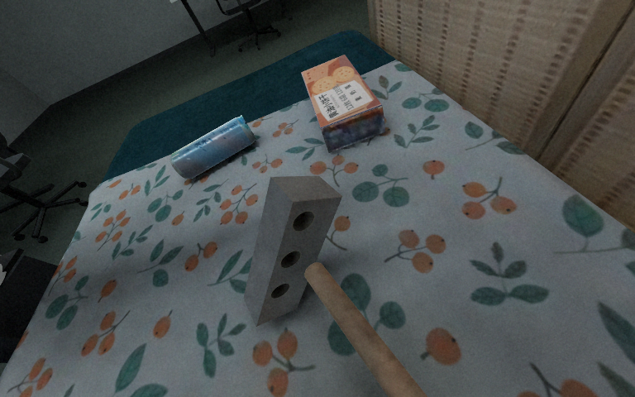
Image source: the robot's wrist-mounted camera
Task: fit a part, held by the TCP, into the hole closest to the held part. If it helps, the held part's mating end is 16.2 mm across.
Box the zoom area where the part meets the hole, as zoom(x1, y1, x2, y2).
zoom(250, 230, 350, 330)
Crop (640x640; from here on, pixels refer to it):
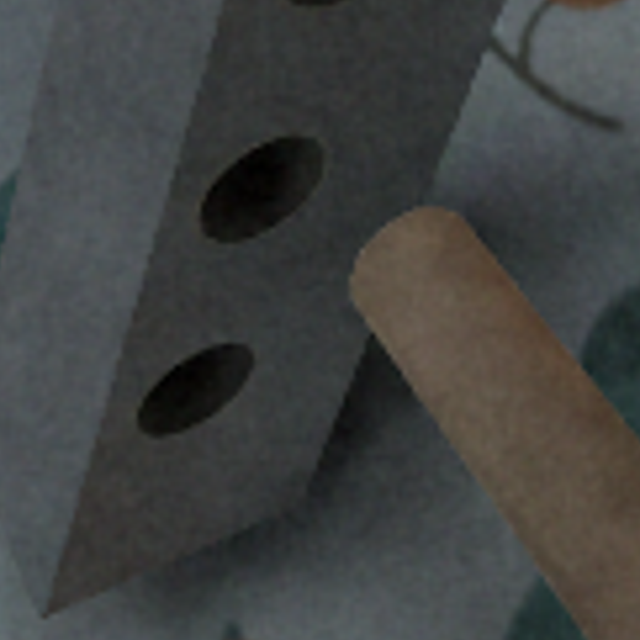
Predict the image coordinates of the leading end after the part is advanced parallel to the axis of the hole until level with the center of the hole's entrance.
(329, 154)
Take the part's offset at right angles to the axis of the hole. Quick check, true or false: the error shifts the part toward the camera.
False
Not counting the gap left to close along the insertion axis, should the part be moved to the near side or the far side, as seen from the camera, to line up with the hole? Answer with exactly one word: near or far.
near
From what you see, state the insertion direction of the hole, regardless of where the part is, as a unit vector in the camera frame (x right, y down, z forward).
[-0.56, -0.55, 0.63]
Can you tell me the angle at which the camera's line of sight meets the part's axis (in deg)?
61 degrees
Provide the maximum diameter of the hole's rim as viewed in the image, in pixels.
147 px
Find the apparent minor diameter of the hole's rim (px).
76 px
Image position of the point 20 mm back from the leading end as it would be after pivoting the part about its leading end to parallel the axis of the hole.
(488, 368)
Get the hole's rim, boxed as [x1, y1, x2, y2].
[199, 135, 325, 242]
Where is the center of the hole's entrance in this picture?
(263, 189)
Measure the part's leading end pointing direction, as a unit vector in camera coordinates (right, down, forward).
[-0.56, -0.53, 0.64]
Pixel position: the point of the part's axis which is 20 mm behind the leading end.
(487, 366)
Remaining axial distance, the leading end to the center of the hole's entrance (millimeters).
14.7 mm
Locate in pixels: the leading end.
(392, 238)
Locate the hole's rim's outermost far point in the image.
(286, 218)
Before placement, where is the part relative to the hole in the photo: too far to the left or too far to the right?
It's too far to the right.
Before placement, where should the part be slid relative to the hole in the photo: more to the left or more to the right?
It should be slid more to the left.
